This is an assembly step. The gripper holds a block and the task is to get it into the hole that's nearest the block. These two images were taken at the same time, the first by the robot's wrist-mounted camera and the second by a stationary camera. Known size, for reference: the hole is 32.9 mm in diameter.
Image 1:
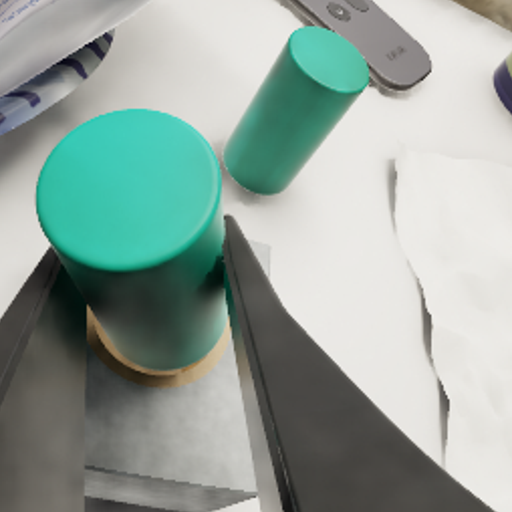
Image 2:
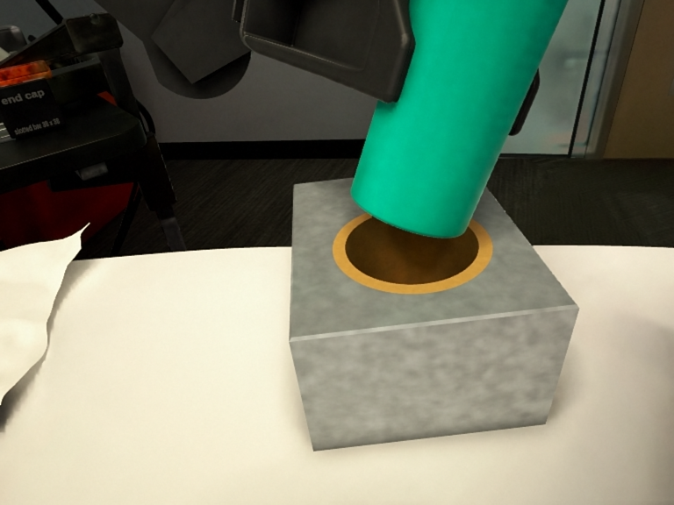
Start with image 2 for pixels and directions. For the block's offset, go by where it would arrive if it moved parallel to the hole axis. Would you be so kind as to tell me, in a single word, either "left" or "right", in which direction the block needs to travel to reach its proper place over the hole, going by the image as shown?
right

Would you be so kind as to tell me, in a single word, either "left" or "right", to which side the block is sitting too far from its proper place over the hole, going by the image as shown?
left

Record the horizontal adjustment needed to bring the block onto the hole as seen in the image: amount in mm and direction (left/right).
0.8 mm right

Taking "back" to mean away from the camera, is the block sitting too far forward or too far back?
too far back

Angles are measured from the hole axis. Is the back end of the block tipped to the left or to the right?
right

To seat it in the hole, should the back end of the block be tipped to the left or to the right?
left

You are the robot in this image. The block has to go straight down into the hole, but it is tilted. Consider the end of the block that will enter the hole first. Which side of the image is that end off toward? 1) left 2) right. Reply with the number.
1

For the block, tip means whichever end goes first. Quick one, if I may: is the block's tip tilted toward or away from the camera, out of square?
Toward

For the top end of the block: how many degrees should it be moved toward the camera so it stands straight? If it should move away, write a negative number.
+12°

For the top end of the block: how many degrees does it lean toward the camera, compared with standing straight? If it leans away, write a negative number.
-12°
